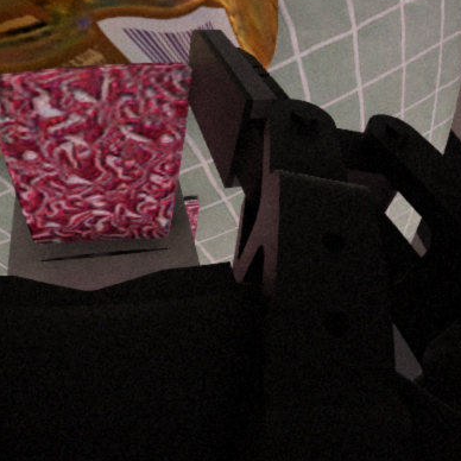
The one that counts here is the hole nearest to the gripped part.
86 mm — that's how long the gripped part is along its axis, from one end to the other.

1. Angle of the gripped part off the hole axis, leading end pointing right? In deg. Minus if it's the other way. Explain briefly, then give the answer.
Leading end at [101, 241]
50 mm back along its center line: [94, 162]
If it were straight, that would be at [86, 161]
The difference has a component of 7.3 px right
At about 3.11 px/mm, that's 7.3 / 3.11 = 2.3 mm
Its tail end leans asin(2.3 / 50) = 3° that way, so its leading end points left
=> -3
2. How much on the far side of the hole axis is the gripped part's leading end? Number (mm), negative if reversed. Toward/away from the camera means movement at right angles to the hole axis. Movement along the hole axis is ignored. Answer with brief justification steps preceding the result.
Leading end at [101, 241], hole at [103, 254]
Gap along the axis ≈ 11.3 mm
Pushed straight in, it lands at [104, 254]
Its miss has a component of 0.0 px farther from the camera
Scale that way ≈ 1.92 px/mm
Offset = 0.0 / 1.92 = 0.0 mm
=> 0.0
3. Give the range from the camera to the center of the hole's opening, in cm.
17.0 cm
